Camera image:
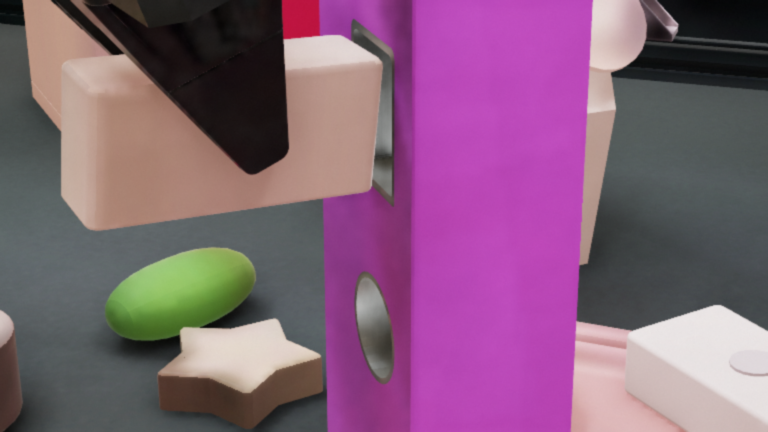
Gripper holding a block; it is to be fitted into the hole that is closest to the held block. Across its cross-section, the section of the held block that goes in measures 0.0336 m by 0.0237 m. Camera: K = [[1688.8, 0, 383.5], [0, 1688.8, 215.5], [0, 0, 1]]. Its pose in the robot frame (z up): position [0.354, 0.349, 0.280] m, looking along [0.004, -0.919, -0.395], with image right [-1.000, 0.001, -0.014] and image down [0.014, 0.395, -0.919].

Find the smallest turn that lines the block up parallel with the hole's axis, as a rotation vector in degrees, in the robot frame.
[-2, 4, -8]
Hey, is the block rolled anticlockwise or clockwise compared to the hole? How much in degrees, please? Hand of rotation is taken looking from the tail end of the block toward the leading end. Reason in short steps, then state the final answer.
Across its leading end, its midline runs from [354, 175] to [364, 45]
Matched to the hole, that would run from [354, 176] to [364, 44]
So it's rolled about 1° clockwise
Answer: clockwise, 1°
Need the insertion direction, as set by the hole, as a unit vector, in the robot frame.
[-0.94, -0.35, 0.00]
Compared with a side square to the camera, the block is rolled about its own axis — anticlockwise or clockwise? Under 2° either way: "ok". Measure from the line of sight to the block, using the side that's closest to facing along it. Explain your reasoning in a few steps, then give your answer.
Across its leading end, its midline runs from [354, 175] to [364, 45]
Square to the camera, that would run from [367, 180] to [351, 42]
So it's rolled about 23° clockwise
Answer: clockwise
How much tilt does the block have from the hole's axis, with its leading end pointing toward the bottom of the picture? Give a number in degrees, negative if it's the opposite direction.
1
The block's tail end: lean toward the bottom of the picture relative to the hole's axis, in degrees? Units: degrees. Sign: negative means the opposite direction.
-1
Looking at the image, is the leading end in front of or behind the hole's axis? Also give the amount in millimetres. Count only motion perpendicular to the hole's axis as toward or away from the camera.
0.0 mm
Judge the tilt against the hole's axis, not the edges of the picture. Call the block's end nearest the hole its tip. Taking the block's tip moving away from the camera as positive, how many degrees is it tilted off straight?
10°
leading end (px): [359, 111]
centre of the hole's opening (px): [372, 111]
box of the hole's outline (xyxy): [353, 24, 392, 200]
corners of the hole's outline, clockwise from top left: [353, 24], [392, 58], [392, 200], [354, 160]
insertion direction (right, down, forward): [0.93, -0.15, 0.32]
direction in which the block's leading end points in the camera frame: [0.87, -0.13, 0.47]
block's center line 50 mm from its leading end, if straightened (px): [154, 140]
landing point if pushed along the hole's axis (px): [372, 109]
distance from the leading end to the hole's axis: 0.5 mm
